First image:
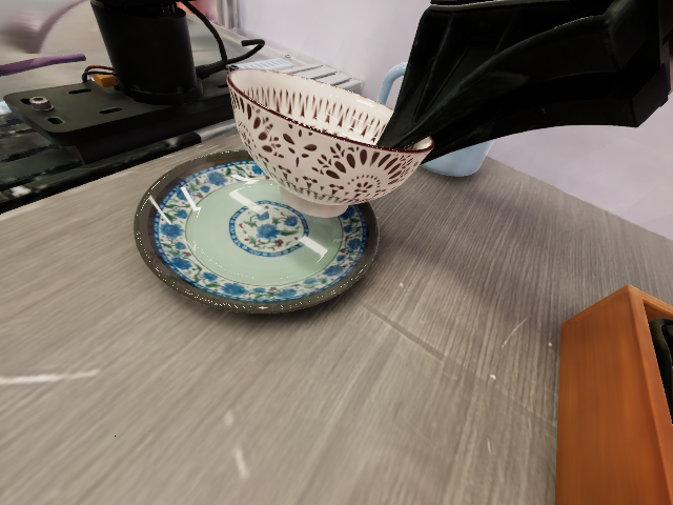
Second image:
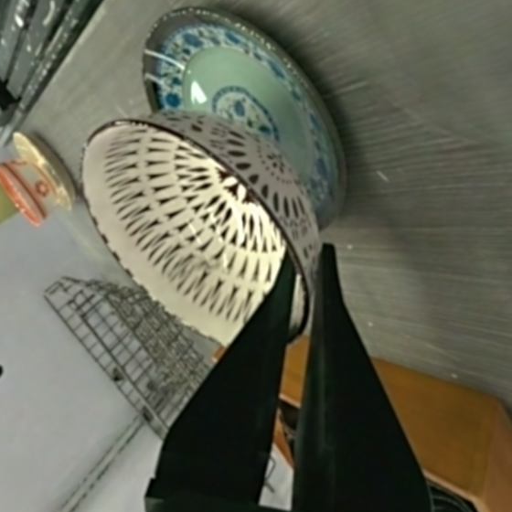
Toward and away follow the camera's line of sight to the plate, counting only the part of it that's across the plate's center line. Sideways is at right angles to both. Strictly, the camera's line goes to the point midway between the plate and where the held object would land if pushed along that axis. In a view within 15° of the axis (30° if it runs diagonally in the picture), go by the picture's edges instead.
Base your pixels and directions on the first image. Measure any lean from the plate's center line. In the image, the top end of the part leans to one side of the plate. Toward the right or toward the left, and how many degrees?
Toward the right, 5.8°
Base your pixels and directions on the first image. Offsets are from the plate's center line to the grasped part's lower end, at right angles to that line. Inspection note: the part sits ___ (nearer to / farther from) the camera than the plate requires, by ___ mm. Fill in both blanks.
Farther from, 7.7 mm
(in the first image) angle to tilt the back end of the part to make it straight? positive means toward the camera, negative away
+8.3°
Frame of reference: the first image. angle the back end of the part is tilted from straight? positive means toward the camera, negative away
-8.3°
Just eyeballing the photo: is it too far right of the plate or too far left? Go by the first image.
It's too far right.
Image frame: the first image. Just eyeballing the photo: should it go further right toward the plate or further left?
It should go further left.
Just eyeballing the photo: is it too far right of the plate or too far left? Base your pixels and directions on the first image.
It's too far right.
